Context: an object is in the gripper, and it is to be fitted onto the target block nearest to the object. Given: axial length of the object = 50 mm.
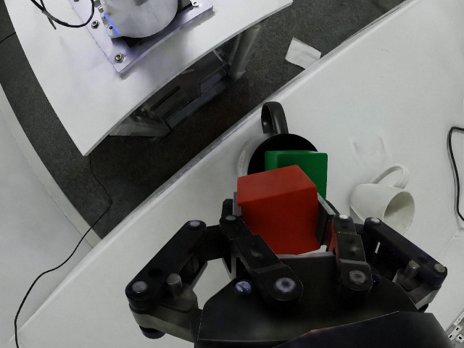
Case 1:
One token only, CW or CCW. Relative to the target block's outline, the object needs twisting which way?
CW

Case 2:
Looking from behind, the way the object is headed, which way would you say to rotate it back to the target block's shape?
Clockwise.

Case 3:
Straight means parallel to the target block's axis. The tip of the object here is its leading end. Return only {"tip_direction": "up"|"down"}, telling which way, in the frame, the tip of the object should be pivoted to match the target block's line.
{"tip_direction": "down"}

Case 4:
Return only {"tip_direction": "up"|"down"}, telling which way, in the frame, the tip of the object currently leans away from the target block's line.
{"tip_direction": "up"}

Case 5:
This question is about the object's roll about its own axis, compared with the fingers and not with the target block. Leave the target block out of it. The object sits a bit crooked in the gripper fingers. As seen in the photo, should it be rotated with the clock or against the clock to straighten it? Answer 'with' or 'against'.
with

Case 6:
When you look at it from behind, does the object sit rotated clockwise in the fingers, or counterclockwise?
counterclockwise

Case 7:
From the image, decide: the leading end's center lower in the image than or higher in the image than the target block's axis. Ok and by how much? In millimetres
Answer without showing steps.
Lower, 11.4 mm

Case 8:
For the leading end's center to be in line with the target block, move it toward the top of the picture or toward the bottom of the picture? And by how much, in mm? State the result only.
Up, 11.4 mm

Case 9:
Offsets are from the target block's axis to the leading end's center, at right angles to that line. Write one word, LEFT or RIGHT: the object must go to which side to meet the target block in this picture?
RIGHT

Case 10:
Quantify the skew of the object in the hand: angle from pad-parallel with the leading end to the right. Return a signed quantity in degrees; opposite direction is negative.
-1

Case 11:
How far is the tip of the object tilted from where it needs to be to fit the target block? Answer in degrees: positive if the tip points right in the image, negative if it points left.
+7°

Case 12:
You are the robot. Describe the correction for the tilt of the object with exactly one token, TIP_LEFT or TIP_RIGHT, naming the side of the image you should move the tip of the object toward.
TIP_LEFT

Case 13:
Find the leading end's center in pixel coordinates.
[272, 197]

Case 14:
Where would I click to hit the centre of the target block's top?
[303, 181]

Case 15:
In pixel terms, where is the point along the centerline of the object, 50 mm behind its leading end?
[283, 229]

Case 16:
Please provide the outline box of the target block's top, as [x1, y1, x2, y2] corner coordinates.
[277, 153, 328, 209]

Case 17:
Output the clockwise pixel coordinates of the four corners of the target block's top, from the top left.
[277, 154], [328, 153], [326, 205], [277, 209]

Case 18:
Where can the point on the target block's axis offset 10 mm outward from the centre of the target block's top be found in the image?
[308, 183]

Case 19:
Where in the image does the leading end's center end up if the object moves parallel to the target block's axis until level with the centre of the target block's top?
[269, 194]

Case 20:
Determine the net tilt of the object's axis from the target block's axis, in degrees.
11 deg

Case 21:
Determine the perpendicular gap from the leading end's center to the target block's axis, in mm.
33.9 mm
